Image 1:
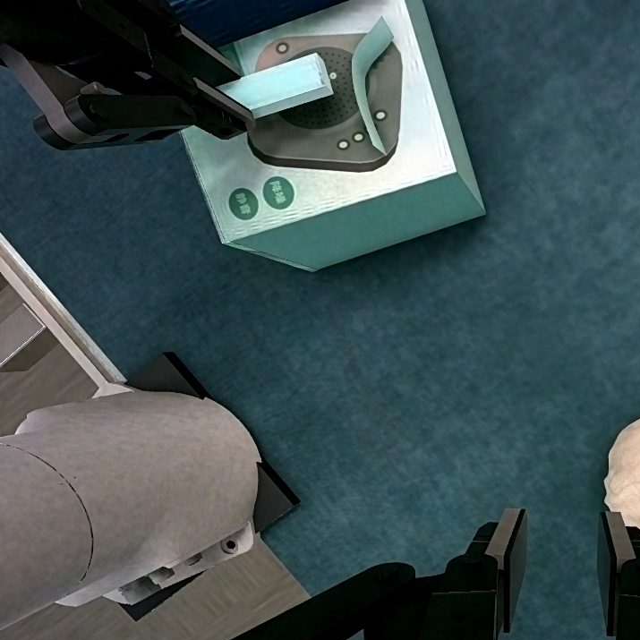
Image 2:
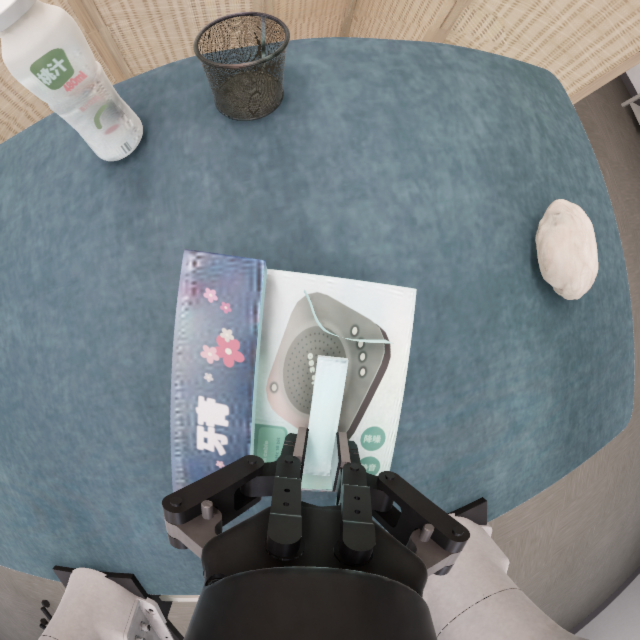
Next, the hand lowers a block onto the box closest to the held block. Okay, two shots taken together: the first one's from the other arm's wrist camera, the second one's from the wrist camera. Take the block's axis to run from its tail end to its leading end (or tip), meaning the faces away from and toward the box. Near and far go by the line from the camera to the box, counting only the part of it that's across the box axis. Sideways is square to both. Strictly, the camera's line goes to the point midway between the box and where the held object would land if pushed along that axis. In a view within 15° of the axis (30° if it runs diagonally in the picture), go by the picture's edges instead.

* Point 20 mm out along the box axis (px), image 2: (336, 400)
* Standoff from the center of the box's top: 18.2 mm

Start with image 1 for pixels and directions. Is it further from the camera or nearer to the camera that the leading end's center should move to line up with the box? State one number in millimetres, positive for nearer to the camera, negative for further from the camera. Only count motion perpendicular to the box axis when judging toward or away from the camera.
12.0

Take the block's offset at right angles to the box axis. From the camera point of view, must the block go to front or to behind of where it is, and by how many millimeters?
To front, 12.0 mm
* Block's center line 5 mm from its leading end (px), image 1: (259, 93)
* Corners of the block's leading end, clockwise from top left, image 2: (318, 354), (347, 358), (329, 471), (302, 468)
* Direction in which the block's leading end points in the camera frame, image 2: [0.00, -0.02, 1.00]
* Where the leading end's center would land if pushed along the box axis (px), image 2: (320, 409)
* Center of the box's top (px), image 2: (331, 392)
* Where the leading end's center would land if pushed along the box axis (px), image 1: (284, 113)
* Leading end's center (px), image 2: (324, 417)

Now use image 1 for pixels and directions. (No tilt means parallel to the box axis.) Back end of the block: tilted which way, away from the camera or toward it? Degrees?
Away from the camera, 6°
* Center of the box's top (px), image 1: (306, 117)

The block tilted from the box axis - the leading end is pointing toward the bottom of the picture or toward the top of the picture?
Down

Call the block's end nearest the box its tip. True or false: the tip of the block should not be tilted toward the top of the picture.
False
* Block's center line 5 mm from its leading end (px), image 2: (324, 419)
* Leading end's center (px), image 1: (265, 98)
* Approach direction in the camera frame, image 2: [-0.12, -0.01, 0.99]

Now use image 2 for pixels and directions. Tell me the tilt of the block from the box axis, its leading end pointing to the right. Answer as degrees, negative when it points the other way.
6

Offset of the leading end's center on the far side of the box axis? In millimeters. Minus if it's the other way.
6.9
